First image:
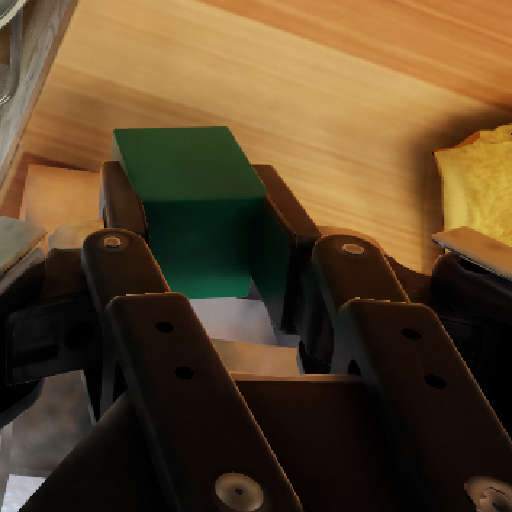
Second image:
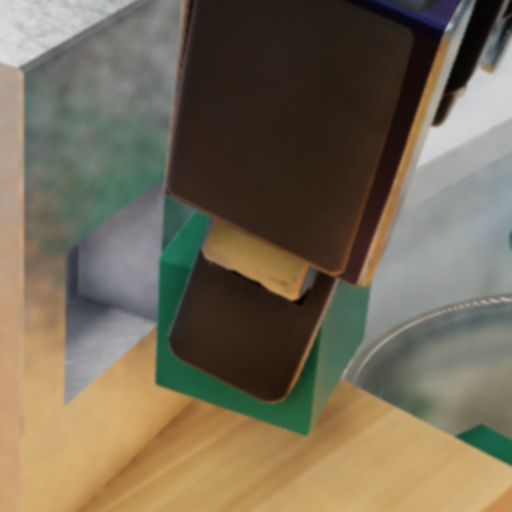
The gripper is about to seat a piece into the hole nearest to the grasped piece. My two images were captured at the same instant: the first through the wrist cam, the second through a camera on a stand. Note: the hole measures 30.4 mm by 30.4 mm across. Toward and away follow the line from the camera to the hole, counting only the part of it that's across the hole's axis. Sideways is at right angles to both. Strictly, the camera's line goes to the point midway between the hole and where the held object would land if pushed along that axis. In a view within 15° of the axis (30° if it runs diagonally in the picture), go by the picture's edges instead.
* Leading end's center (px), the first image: (171,257)
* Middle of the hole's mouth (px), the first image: (241,292)
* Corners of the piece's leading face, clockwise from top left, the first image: (102,221), (209,217), (248,297), (125,304)
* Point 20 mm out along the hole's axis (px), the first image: (266,233)
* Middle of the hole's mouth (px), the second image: (115,290)
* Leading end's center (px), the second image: (190,275)
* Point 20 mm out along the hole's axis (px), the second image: (218,327)
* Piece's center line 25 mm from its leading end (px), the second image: (322,317)
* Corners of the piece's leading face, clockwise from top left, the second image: (227,166), (219,292), (153,385), (157,256)
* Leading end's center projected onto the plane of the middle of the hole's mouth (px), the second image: (169,268)
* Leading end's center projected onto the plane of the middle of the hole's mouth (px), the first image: (166,270)
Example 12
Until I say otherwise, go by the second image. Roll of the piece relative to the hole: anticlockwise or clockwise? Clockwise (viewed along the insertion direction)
Anticlockwise
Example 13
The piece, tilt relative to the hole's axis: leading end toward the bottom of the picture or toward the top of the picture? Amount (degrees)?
Down, 2°
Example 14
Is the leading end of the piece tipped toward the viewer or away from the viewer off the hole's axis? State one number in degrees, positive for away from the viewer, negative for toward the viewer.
-6
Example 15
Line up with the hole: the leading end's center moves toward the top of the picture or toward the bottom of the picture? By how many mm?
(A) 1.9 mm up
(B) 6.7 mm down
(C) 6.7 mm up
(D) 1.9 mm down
B
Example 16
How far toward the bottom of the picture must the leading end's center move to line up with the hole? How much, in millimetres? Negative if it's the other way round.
6.7
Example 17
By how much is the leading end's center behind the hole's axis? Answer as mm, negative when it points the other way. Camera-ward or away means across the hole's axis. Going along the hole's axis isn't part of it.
17.6
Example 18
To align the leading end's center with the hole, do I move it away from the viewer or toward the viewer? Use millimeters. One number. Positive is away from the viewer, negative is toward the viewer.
-17.6
